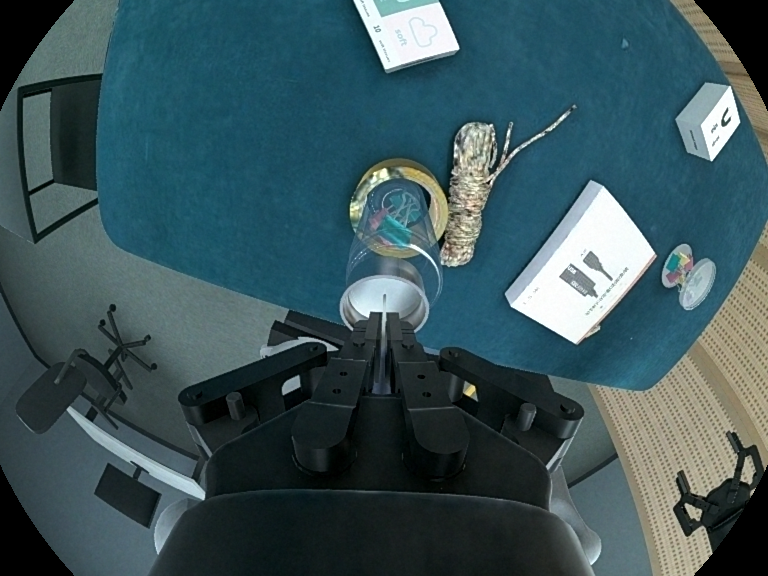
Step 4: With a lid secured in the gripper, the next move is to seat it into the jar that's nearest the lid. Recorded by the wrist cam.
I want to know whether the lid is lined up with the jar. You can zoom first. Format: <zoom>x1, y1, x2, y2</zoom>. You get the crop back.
<zoom>280, 200, 470, 390</zoom>
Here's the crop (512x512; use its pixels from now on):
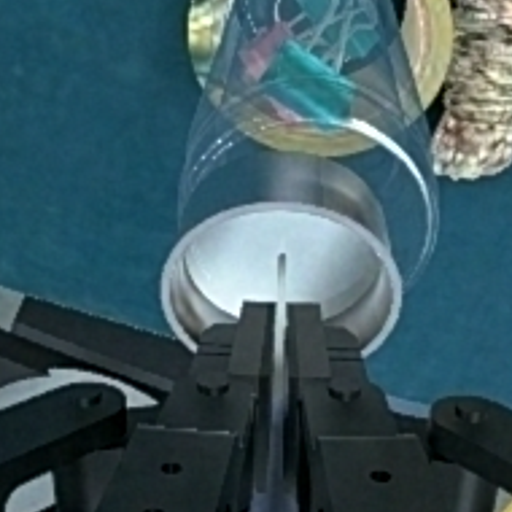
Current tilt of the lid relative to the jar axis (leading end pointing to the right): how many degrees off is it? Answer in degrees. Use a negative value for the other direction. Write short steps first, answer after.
Leading end at [283, 237]
30 mm back along its center line: [279, 329]
If it were straight, that would be at [277, 320]
The difference has a component of 3.2 px to the right
At about 5.0 px/mm, that's 3.2 / 5.0 = 0.6 mm
Its back end leans asin(0.6 / 30) = 1° that way, so its leading end points to the left
So: -1
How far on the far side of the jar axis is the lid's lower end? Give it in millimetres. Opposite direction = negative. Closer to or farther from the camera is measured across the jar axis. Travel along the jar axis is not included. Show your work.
Leading end at [283, 237], jar at [307, 230]
Gap along the axis ≈ 2.7 mm
Pushed straight in, it lands at [283, 230]
Its miss has a component of 1.6 px further from the camera
Scale that way ≈ 3.6 px/mm
Offset = 1.6 / 3.6 = 0.4 mm
So: +0.4
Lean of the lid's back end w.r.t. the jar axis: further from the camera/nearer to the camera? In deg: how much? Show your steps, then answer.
Leading end at [283, 237]
30 mm back along its center line: [279, 329]
If it were straight, that would be at [277, 320]
The difference has a component of 9.8 px further from the camera
At about 3.82 px/mm, that's 9.8 / 3.82 = 2.6 mm
Its back end leans asin(2.6 / 30) = 5° that way, so its leading end points nearer to the camera
So: Further, 5°
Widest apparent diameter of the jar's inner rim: 232 px
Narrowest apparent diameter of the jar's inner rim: 196 px
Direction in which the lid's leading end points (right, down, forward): [0.02, -0.62, 0.78]
